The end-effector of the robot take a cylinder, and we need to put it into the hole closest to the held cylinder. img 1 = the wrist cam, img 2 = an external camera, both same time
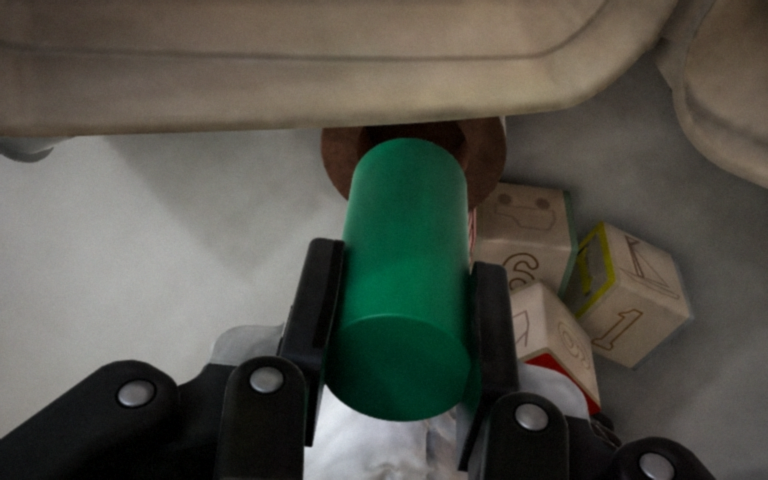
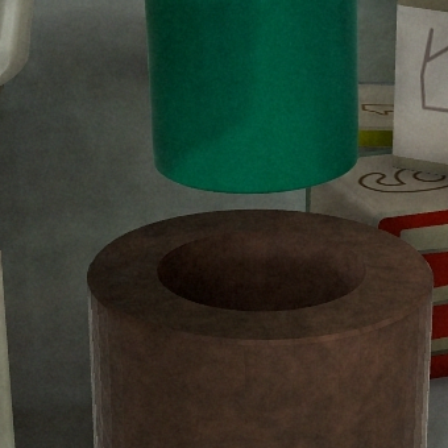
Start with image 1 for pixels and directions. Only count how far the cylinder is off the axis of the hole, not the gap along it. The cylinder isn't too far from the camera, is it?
No, it isn't.

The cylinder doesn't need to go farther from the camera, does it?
Yes, it does.

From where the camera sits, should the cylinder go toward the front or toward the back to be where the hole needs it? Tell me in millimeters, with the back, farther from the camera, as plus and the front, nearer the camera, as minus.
+1 mm

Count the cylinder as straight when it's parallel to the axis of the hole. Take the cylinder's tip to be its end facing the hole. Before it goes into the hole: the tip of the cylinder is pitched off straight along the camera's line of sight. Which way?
Away from the lens

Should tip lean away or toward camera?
toward
